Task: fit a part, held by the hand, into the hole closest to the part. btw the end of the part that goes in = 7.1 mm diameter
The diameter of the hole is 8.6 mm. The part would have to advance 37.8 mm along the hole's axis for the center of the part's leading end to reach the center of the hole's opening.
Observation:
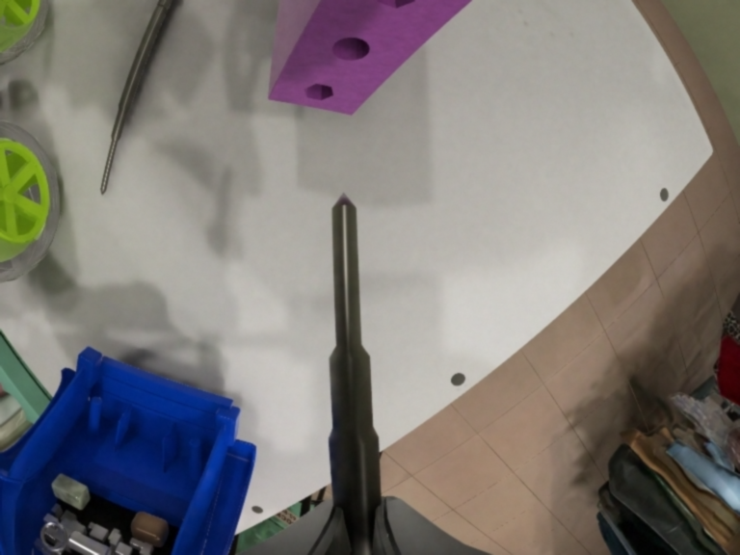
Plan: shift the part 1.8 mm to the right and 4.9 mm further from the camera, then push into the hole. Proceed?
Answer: Yes. It's already straight, so go ahead.

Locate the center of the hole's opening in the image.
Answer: (350,49)

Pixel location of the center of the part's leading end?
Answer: (343,192)

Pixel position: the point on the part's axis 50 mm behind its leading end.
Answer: (355,467)

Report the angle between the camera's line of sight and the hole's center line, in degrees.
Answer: 49°

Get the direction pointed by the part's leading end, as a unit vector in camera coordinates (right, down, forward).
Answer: [-0.04, -0.99, 0.10]

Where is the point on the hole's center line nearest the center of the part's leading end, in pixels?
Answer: (353,200)

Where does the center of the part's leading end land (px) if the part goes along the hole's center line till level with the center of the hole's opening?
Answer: (342,35)
